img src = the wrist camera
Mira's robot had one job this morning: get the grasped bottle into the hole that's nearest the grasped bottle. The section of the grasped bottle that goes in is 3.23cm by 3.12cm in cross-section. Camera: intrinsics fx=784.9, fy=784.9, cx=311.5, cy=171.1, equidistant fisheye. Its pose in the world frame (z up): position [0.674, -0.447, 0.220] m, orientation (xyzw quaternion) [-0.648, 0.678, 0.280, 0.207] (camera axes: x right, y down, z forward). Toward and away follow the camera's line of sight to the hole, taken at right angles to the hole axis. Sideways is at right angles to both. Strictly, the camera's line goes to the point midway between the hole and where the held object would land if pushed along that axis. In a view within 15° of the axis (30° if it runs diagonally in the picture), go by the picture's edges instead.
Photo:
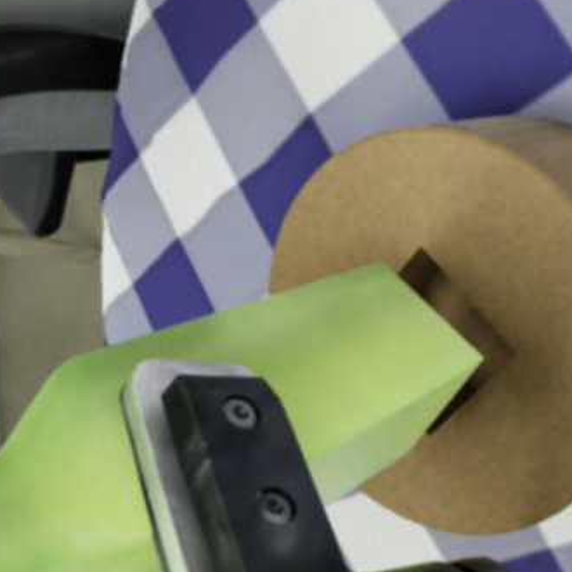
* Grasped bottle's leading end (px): (401, 356)
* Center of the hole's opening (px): (425, 344)
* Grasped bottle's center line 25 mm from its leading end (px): (331, 392)
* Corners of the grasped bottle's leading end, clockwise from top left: (387, 261), (487, 355), (414, 445), (327, 355)
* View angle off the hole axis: 37°
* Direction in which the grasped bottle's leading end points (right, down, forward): [0.64, -0.11, 0.76]
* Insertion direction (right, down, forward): [0.64, -0.11, 0.76]
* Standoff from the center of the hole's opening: 13.2 mm
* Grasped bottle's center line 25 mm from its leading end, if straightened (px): (331, 392)
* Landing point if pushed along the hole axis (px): (432, 339)
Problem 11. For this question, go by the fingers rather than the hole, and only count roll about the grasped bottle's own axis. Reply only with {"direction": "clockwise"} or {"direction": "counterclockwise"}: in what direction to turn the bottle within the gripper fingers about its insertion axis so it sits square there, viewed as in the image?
{"direction": "clockwise"}
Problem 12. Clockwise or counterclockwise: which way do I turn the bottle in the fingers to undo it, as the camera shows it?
clockwise
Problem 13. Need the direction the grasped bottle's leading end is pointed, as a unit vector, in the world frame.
[0.00, 0.01, -1.00]
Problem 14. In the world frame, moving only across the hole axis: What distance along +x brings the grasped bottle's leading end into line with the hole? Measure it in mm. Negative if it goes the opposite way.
-1.5
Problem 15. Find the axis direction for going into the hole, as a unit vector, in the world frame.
[0.00, 0.00, -1.00]
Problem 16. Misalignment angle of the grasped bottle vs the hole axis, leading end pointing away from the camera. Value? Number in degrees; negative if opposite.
0
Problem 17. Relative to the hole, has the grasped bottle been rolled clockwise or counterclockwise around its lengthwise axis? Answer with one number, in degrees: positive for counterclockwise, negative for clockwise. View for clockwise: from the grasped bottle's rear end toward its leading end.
6
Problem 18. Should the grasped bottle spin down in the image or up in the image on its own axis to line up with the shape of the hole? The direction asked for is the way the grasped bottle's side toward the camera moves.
Down
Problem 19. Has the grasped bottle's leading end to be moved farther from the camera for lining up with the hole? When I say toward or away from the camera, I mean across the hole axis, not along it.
Yes
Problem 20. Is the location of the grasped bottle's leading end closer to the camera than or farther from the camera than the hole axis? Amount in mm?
2.5 mm closer
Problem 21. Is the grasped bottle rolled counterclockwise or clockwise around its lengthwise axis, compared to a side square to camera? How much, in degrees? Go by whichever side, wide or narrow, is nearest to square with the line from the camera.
21° counterclockwise
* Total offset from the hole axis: 2.5 mm
